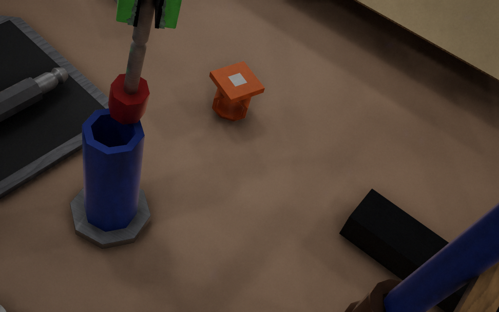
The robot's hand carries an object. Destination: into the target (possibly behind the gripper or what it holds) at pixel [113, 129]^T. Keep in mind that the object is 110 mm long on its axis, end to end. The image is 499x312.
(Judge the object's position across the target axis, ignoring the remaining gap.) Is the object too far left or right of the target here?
right
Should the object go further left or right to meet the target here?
left
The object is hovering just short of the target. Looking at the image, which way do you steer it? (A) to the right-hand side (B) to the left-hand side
B
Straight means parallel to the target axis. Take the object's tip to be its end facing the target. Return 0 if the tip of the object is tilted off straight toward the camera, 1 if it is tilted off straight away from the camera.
1
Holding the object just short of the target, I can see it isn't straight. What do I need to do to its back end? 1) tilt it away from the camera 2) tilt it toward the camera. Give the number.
1
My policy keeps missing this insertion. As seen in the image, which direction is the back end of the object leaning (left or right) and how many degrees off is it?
Right, 3 degrees
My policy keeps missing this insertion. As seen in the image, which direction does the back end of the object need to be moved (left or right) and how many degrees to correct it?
Left, 3 degrees
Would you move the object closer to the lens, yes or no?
Yes
